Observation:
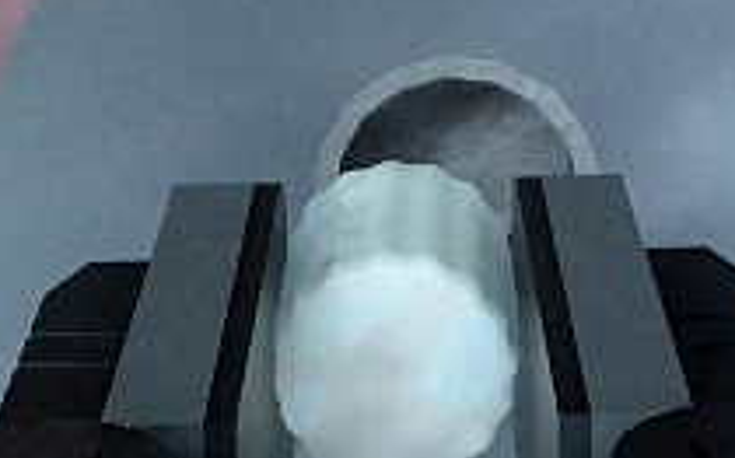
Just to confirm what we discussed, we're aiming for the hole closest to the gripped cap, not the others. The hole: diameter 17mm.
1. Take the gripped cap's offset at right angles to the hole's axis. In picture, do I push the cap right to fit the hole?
Yes

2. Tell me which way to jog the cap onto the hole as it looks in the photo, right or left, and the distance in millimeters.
Right, 3.7 millimeters

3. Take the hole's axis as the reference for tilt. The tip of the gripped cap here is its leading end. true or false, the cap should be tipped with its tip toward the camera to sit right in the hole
true
